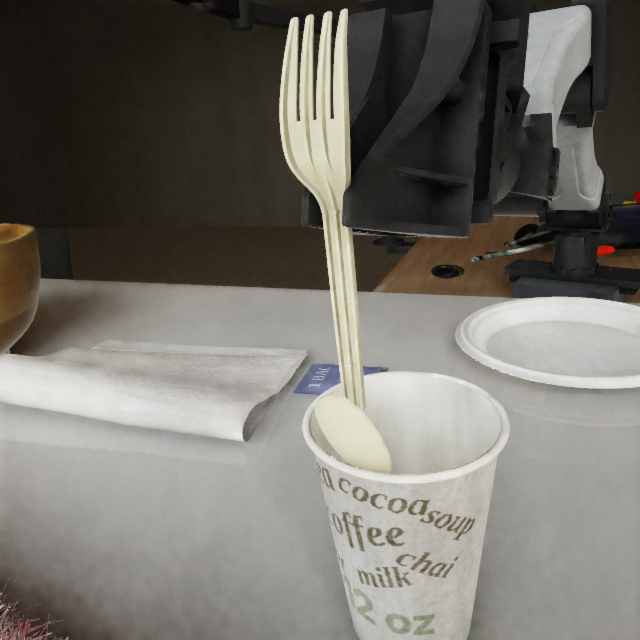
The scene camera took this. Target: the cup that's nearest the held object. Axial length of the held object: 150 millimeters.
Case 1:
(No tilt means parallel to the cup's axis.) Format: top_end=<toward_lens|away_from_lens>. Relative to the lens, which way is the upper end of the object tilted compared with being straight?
top_end=toward_lens
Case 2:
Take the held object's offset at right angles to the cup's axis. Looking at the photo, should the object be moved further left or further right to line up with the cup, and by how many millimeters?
Further right, 21.3 mm
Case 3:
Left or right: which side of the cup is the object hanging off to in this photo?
left
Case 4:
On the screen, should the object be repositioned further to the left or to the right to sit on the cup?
It should be repositioned further to the right.
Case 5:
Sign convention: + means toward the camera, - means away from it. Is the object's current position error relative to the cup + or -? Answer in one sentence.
The error is +.
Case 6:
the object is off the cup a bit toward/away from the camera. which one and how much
toward, 2.8 mm
